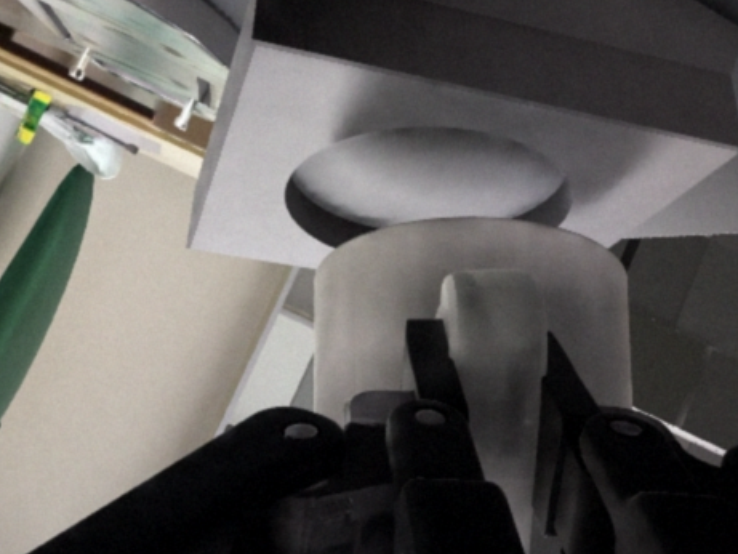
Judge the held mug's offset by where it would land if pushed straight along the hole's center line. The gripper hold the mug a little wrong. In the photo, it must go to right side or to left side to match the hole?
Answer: Left side
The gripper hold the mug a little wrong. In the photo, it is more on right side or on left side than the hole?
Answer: Right side
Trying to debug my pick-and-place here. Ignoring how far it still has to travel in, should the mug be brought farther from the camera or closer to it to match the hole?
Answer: Farther
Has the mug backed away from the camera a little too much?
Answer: No
